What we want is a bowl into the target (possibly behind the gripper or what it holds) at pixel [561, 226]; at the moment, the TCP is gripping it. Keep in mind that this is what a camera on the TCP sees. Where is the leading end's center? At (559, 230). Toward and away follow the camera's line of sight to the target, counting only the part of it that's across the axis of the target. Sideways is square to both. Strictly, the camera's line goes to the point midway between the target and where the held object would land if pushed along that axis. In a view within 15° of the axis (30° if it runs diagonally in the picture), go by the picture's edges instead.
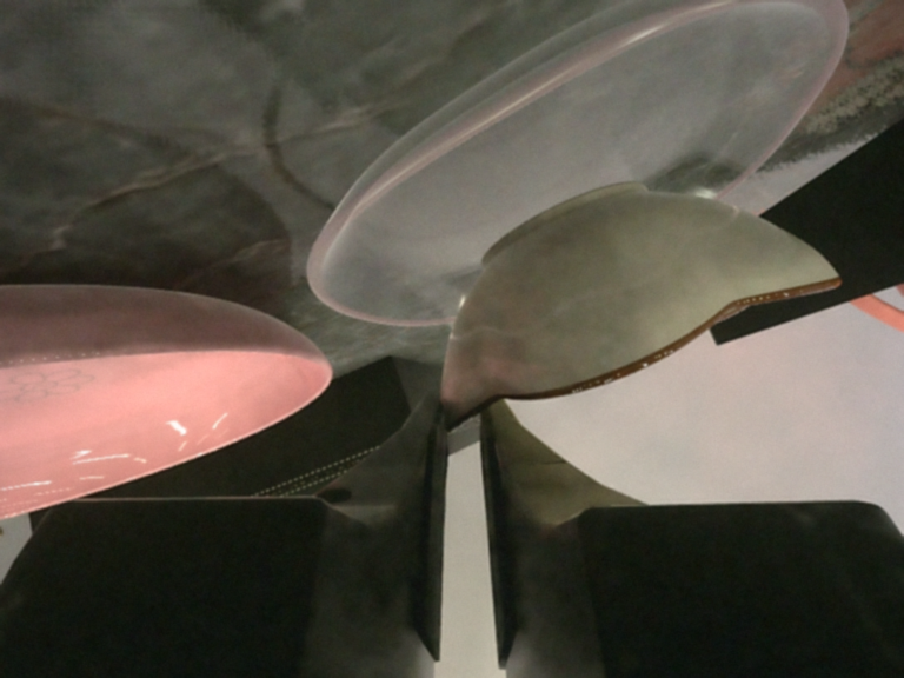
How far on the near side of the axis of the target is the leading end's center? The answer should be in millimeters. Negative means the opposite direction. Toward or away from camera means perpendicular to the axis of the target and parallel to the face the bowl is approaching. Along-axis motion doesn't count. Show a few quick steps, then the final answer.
Leading end at (559, 230), target at (561, 226)
Gap along the axis ≈ 3.6 mm
Pushed straight in, it lands at (555, 219)
Its miss has a component of 8.6 px to the near side
Scale that way ≈ 1.1 px/mm
Offset = 8.6 / 1.1 = 7.8 mm
Answer: 7.8

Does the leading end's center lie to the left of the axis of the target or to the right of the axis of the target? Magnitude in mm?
left, 0.9 mm

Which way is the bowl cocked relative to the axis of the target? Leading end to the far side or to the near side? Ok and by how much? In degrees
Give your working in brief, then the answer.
If it were straight, the bowl would be seen about 72° from end-on
It's seen about 76° from end-on
Its back end leans 76 - 72 = 4° to the far side, so its leading end points to the near side
Answer: near side, 4°
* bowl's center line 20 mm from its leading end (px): (587, 292)
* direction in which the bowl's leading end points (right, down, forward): [-0.37, -0.92, 0.13]
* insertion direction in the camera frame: [-0.35, -0.92, 0.20]
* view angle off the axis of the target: 71°
